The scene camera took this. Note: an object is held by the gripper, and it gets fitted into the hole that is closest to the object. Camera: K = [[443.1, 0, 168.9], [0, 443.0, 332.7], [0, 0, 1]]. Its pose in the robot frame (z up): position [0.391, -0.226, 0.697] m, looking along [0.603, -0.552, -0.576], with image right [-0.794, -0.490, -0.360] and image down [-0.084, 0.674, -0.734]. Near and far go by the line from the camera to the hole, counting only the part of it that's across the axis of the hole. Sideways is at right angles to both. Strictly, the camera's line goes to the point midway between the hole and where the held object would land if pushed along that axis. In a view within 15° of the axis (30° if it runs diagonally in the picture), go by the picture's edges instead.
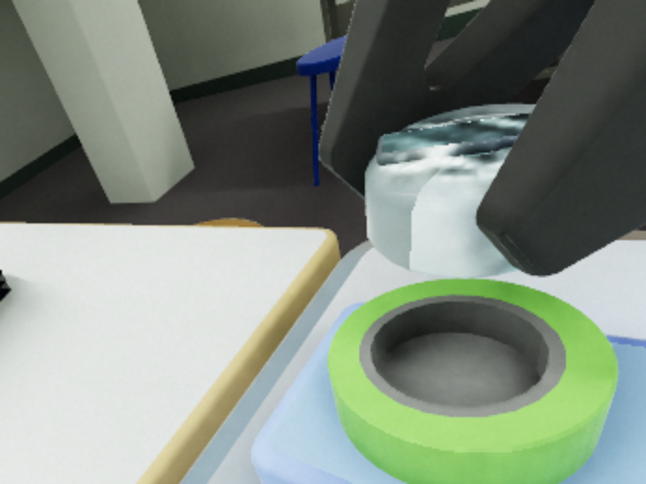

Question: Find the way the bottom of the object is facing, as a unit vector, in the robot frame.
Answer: [0.08, -0.05, -1.00]
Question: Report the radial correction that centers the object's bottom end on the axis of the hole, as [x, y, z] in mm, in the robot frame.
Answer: [0.9, 1.4, 0.0]
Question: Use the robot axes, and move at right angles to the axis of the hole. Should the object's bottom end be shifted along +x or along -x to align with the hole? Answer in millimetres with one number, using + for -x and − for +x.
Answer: -0.9
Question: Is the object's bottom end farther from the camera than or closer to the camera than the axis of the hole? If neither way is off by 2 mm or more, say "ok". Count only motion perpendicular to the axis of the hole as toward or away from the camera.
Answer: ok
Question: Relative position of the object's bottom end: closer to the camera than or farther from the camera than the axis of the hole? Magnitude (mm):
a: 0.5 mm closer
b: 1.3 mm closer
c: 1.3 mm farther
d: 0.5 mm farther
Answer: c
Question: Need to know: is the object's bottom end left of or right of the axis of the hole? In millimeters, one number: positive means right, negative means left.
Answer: +1.0
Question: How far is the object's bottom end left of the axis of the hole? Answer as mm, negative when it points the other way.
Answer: -1.0
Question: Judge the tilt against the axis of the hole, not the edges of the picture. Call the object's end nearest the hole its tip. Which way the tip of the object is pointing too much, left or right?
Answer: It points too much to the left.
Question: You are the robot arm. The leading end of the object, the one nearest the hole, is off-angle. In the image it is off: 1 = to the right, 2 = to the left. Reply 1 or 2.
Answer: 2
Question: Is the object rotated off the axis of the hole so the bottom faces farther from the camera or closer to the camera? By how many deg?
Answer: 3° farther
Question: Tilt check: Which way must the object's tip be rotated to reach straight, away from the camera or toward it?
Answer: The tip must be rotated 3° toward the camera.
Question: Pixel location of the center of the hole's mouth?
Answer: (451, 348)
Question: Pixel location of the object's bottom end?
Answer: (462, 224)
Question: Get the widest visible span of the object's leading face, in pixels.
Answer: 212
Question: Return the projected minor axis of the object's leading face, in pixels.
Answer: 102
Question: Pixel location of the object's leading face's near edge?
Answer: (461, 281)
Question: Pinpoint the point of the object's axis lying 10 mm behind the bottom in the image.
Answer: (471, 151)
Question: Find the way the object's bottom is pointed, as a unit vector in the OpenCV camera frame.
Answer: [0.32, 0.69, 0.65]
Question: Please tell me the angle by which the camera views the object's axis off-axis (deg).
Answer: 56
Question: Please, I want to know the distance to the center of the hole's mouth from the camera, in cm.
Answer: 8.3 cm
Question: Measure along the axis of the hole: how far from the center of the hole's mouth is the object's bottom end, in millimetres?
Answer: 21.6 mm
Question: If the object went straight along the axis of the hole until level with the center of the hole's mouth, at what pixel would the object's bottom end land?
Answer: (459, 343)
